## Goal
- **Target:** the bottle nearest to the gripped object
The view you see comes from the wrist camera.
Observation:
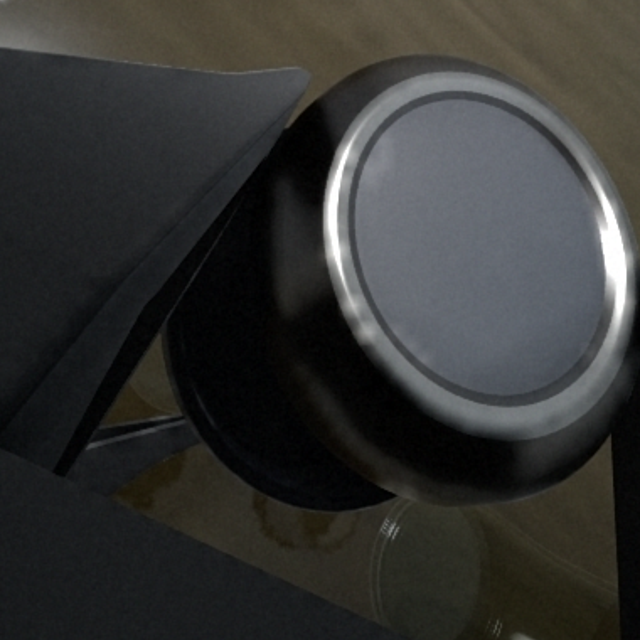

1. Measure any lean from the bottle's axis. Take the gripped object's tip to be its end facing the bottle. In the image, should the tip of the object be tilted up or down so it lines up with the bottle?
up
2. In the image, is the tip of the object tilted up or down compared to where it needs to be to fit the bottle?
down
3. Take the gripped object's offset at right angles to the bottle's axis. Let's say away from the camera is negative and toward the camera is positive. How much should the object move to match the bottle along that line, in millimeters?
+11.7 mm
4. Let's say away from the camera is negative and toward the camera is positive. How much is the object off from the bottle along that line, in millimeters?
-11.7 mm
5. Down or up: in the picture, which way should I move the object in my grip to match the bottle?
down
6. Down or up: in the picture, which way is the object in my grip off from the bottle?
up
